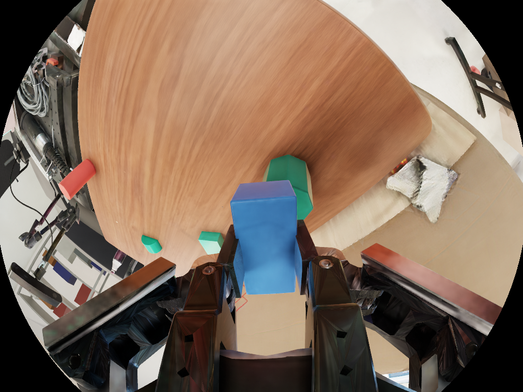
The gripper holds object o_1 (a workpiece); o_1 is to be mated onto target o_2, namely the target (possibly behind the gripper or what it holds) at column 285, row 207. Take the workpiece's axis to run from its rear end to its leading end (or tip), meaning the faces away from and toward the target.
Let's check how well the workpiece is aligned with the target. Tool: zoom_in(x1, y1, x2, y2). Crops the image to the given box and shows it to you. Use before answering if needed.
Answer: zoom_in(210, 150, 350, 290)
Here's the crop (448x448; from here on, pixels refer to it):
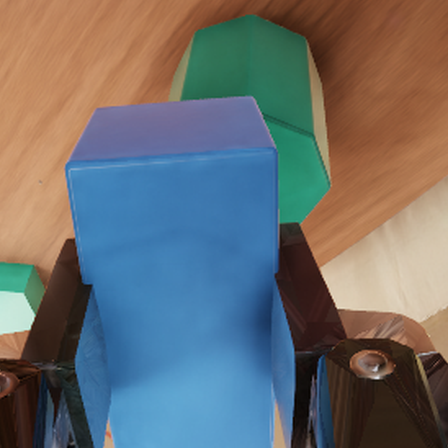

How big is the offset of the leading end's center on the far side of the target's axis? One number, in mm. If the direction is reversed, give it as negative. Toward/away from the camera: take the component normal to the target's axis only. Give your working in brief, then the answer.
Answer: Leading end at x=185, y=247, target at x=241, y=182
Gap along the axis ≈ 19.3 mm
Pushed straight on, it lands at x=196, y=179
Its miss has a component of 2.3 px to the far side
Scale that way ≈ 3.26 px/mm
Offset = 2.3 / 3.26 = 0.7 mm
=> 0.7

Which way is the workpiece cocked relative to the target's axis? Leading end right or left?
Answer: Left

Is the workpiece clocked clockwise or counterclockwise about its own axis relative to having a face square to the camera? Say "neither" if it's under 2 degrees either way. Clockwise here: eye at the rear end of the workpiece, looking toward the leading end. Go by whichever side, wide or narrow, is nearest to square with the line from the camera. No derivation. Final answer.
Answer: Counterclockwise

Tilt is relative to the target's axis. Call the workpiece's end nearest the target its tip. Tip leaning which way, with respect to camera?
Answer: Away from the camera.

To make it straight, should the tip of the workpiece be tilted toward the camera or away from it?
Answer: The tip should be tilted 23° toward the camera.

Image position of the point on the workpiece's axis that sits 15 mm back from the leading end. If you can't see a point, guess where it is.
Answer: x=185, y=288

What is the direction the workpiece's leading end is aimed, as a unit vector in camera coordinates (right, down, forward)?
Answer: [0.03, -0.32, 0.95]
